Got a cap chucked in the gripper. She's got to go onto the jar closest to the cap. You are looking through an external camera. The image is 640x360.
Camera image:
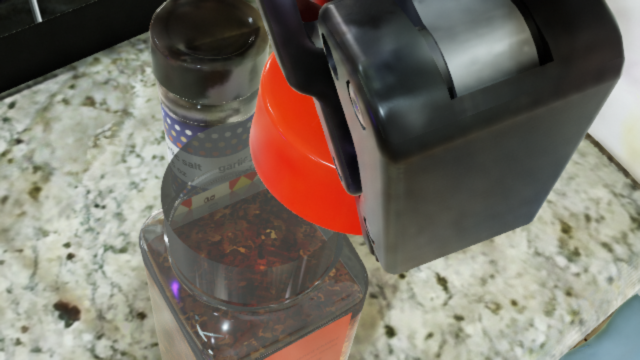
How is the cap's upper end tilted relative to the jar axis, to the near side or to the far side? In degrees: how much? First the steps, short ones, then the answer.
Bottom at (352, 152)
10 mm back along its center line: (361, 127)
If it were straight, that would be at (356, 128)
The difference has a component of 1.7 px to the far side
At about 2.93 px/mm, that's 1.7 / 2.93 = 0.6 mm
Its upper end leans asin(0.6 / 10) = 3° that way, so its bottom points to the near side
Answer: far side, 3°
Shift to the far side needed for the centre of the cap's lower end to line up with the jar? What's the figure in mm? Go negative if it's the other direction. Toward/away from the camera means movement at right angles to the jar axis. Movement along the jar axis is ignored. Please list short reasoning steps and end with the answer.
Bottom at (352, 152), jar at (254, 188)
Gap along the axis ≈ 11.4 mm
Pushed straight on, it lands at (346, 178)
Its miss has a component of 21.0 px to the far side
Scale that way ≈ 2.9 px/mm
Offset = 21.0 / 2.9 = 7.2 mm
Answer: -7.2
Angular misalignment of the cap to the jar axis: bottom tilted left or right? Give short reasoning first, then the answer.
Bottom at (352, 152)
10 mm back along its center line: (361, 127)
If it were straight, that would be at (356, 128)
The difference has a component of 4.7 px right
At about 3.89 px/mm, that's 4.7 / 3.89 = 1.2 mm
Its upper end leans asin(1.2 / 10) = 7° that way, so its bottom points left
Answer: left
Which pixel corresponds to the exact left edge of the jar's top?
(161, 177)
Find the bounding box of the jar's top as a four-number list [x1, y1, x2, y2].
[160, 119, 345, 269]
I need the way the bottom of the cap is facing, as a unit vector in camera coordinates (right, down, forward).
[-0.21, 0.62, 0.75]
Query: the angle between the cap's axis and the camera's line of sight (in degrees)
44°
